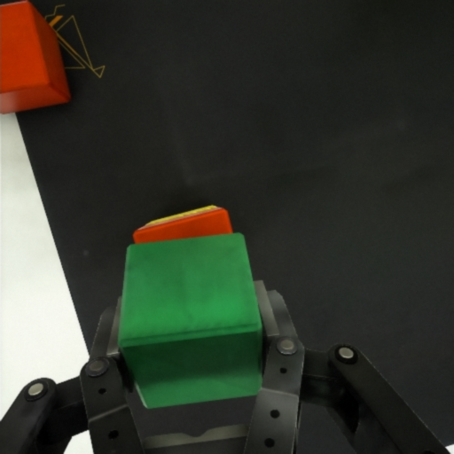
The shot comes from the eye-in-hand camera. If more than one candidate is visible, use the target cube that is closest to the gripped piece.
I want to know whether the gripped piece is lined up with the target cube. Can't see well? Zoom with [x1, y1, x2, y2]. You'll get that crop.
[70, 130, 310, 370]
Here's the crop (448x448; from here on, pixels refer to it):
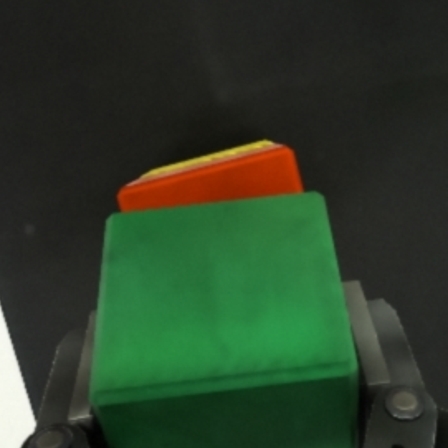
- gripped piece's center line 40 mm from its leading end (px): (234, 411)
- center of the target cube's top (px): (226, 254)
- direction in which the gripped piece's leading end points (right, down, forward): [-0.10, -0.66, 0.74]
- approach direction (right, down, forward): [-0.08, -0.07, 0.99]

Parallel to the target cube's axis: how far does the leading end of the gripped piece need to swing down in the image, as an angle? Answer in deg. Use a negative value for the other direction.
+37.4

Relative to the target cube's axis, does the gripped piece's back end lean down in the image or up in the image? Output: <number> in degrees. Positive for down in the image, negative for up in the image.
+37.4
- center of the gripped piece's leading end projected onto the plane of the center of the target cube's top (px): (226, 256)

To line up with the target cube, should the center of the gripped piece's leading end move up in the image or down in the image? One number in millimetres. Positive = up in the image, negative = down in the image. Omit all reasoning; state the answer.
+0.4

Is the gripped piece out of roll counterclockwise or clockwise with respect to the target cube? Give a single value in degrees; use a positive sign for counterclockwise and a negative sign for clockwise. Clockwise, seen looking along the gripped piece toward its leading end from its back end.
-7.4

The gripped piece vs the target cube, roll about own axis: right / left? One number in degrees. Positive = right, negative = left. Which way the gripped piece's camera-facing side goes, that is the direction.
+7.4
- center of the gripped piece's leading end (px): (226, 269)
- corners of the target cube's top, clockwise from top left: (116, 191), (290, 146), (333, 315), (163, 361)

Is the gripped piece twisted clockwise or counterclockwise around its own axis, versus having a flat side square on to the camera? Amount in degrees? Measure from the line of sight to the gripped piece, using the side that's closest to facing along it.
counterclockwise, 4.1 degrees

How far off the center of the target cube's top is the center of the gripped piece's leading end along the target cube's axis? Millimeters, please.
Hard to tell from nearly end-on: roughly 14 to 37 mm. A look from the side would help.
